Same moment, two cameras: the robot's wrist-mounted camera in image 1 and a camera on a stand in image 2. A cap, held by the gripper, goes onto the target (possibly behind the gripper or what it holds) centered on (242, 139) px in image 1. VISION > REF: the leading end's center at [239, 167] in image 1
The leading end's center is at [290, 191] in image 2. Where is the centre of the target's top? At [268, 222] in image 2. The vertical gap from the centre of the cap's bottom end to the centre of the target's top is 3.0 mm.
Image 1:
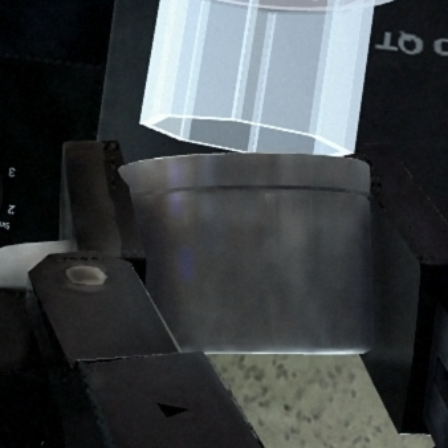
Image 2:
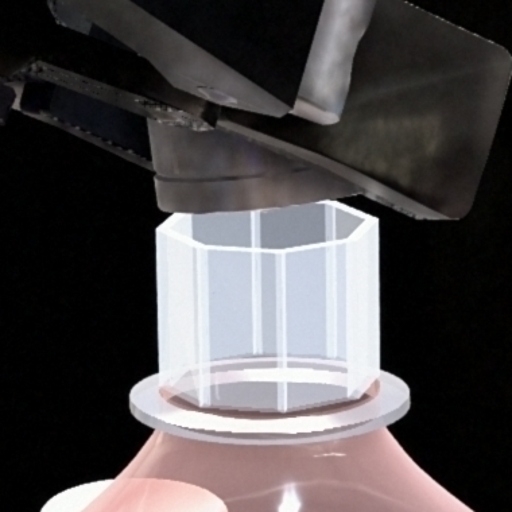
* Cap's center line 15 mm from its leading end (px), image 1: [244, 285]
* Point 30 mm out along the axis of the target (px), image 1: [207, 381]
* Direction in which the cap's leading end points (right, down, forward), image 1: [0.00, -0.98, 0.22]
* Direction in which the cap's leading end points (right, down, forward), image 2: [0.17, 0.97, 0.16]
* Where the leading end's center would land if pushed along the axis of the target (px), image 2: [291, 215]
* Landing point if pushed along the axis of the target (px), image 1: [243, 144]
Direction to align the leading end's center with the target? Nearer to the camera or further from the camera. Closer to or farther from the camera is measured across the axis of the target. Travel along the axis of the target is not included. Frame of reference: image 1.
Nearer
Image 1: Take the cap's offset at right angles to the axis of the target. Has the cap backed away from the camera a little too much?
Yes
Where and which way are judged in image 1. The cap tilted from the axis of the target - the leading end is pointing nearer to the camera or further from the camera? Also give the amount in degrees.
1° further
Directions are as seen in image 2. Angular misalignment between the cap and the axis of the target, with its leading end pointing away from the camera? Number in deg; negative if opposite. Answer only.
-7
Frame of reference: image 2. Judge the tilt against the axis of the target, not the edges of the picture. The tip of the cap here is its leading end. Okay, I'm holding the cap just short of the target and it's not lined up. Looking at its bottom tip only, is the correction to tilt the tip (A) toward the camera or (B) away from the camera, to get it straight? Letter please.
B
